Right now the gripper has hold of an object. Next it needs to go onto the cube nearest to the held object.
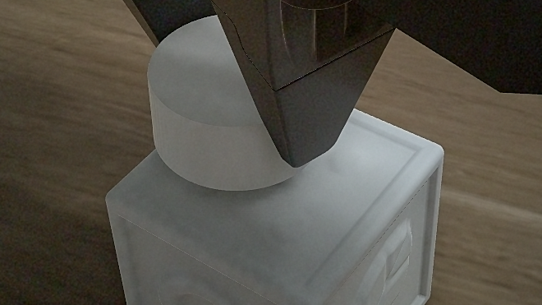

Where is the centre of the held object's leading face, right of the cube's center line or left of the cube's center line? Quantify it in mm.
left, 7.4 mm

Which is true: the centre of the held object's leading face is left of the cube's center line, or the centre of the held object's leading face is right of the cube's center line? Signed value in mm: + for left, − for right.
7.4

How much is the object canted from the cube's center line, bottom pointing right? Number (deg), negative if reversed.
-1

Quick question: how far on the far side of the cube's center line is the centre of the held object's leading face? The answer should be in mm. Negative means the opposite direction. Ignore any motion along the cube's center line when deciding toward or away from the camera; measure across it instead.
7.7

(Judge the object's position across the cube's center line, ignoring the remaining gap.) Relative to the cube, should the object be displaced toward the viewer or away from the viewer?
Toward the viewer

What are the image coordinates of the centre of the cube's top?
(275, 170)

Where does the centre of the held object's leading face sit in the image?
(238, 129)

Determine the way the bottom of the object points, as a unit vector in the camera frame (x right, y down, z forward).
[0.05, 0.76, 0.64]

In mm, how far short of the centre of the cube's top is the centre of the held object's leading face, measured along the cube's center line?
5.5 mm

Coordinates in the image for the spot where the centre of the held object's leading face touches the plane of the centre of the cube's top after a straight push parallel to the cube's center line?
(239, 147)

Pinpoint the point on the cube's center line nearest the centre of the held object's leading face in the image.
(274, 152)

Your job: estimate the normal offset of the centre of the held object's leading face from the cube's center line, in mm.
10.6 mm
